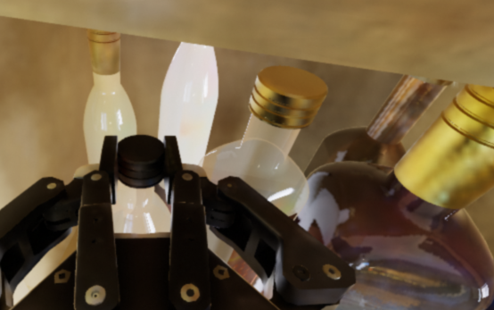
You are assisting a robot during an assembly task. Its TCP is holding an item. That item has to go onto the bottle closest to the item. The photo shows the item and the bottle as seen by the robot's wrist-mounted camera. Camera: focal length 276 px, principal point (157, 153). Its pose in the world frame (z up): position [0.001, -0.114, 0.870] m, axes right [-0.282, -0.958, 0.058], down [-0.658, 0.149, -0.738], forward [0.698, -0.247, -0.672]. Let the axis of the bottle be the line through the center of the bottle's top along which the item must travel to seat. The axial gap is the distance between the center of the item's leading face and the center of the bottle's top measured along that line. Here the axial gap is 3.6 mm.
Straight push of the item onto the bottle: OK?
Not yet. Tilt the item's tail end 6.7° to the near side, pivoting on its leading end. Move the item 3 mm left and 2 mm to the near side. Then push it straight on.

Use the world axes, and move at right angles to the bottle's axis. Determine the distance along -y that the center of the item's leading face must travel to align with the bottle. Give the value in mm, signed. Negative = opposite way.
-4

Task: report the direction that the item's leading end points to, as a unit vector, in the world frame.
[-0.12, 0.02, -0.99]

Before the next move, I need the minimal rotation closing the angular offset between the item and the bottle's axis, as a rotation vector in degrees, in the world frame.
[-1, -7, 0]

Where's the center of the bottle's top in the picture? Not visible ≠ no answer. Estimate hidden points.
(135, 178)

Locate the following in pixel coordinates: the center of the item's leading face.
(140, 172)

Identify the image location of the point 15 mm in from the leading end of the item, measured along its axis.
(140, 152)

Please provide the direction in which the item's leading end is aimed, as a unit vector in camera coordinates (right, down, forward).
[-0.04, 0.81, 0.58]

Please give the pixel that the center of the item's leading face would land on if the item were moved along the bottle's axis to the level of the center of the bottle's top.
(140, 176)
